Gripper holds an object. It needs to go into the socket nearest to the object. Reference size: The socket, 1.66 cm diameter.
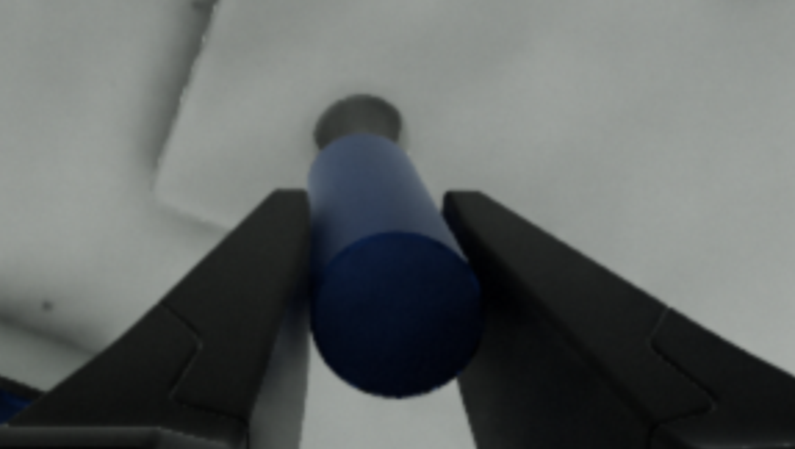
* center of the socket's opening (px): (361, 142)
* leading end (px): (362, 187)
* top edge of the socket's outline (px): (362, 94)
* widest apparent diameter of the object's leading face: 112 px
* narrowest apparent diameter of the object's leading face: 108 px
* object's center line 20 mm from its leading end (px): (372, 224)
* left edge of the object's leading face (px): (306, 186)
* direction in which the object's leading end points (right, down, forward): [0.03, -0.15, 0.99]

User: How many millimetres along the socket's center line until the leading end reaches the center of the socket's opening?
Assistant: Unclear when looking along the axis: probably 24 to 41 mm. A side view would help.
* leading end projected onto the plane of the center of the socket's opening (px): (351, 143)
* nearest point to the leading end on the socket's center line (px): (373, 185)

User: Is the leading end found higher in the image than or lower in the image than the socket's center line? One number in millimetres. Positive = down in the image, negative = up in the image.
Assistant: 0.2

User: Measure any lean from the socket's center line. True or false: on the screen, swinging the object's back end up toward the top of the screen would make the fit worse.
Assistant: True
